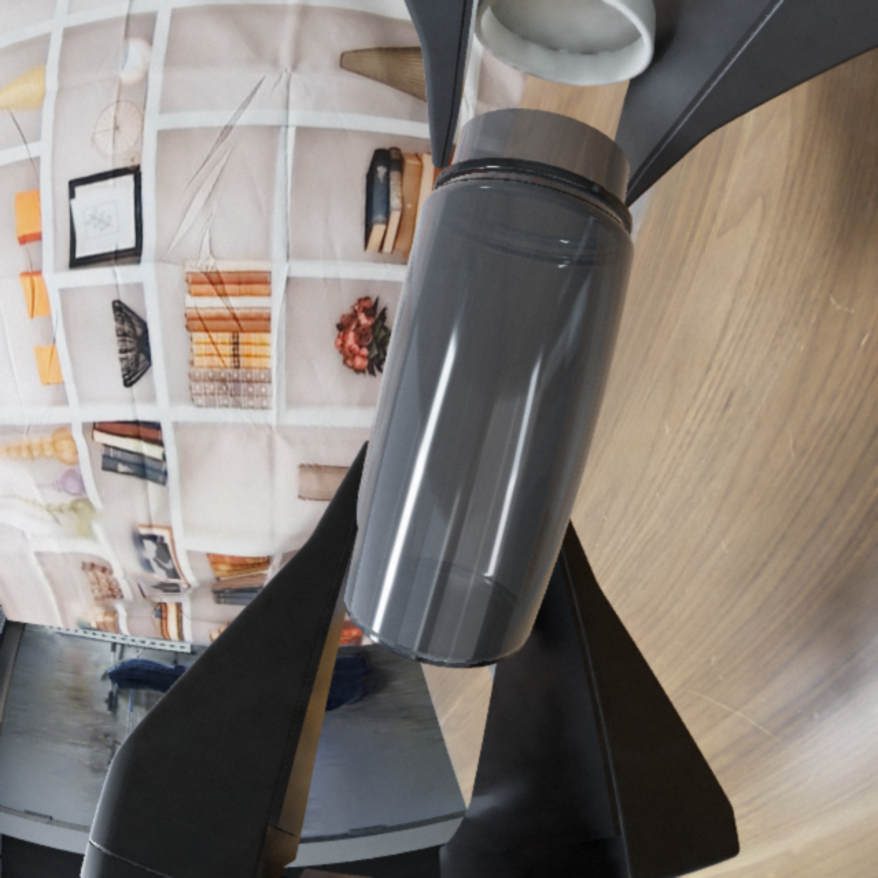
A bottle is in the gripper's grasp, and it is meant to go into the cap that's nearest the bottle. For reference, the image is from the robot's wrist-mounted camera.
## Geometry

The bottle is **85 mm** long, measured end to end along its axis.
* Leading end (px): (543, 156)
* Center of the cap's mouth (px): (562, 41)
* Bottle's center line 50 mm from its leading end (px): (482, 430)
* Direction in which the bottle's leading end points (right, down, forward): [0.22, -0.96, -0.17]
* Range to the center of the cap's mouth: 10.1 cm
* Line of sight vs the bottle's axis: 62 deg
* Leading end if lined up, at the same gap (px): (543, 159)
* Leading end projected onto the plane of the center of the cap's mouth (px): (563, 37)
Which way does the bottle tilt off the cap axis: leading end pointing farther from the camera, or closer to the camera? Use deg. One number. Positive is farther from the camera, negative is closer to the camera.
5
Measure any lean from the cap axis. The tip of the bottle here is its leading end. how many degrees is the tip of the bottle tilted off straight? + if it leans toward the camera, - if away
-5°
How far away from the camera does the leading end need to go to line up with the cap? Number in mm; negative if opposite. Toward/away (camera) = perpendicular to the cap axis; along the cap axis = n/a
1.7
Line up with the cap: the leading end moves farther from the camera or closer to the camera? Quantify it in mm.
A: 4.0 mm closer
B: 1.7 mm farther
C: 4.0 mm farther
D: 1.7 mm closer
B
